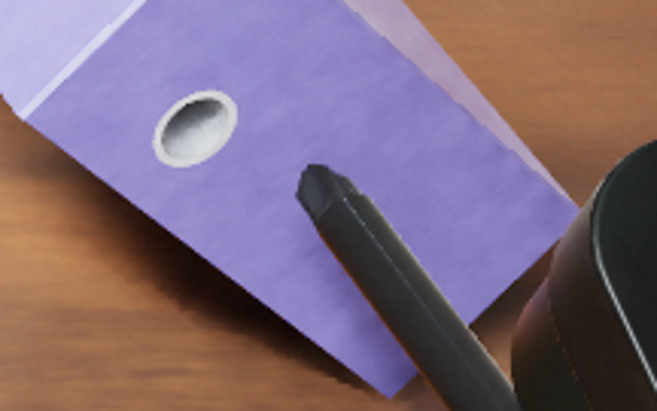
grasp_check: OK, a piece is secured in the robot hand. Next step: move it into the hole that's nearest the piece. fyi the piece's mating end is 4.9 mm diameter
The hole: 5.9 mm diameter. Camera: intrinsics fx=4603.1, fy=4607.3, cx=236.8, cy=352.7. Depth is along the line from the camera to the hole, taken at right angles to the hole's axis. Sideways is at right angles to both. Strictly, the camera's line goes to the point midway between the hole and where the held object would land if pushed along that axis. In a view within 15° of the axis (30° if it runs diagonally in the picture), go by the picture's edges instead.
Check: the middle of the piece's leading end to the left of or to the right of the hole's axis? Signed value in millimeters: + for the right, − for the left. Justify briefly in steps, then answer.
Leading end at (308, 169), hole at (195, 128)
Gap along the axis ≈ 8.7 mm
Pushed straight in, it lands at (255, 102)
Its miss has a component of 63.8 px to the right
Scale that way ≈ 12.86 px/mm
Offset = 63.8 / 12.86 = 5.0 mm
Final answer: 5.0

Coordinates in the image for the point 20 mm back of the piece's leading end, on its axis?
(434, 337)

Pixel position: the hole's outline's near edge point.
(179, 108)

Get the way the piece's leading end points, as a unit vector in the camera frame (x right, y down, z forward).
[-0.46, -0.65, 0.61]

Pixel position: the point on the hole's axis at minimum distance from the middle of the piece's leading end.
(247, 196)
